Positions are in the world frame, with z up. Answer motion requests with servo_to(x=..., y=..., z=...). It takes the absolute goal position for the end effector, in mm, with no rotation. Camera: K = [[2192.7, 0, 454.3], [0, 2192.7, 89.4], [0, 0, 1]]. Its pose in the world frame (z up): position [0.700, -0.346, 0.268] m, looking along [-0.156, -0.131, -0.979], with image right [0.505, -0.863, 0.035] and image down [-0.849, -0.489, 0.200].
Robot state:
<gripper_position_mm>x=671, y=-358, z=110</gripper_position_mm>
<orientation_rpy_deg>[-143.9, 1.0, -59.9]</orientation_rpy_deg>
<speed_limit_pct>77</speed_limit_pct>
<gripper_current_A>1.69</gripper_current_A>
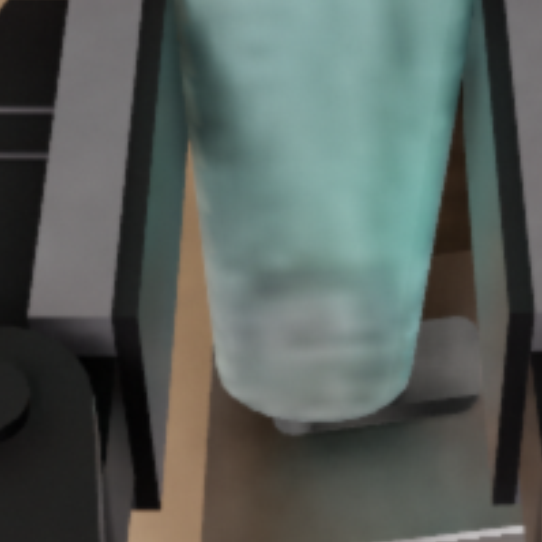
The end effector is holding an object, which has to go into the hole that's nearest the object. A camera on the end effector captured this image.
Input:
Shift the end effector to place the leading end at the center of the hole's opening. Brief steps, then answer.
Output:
Now at x=671, y=-358, z=110
Move by x=3, y=-5, z=-4
x: 671 + 3 = 674
y: -358 - 5 = -363
z: 110 - 4 = 106
So: servo_to(x=674, y=-363, z=106)
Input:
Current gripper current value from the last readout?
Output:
1.69 A
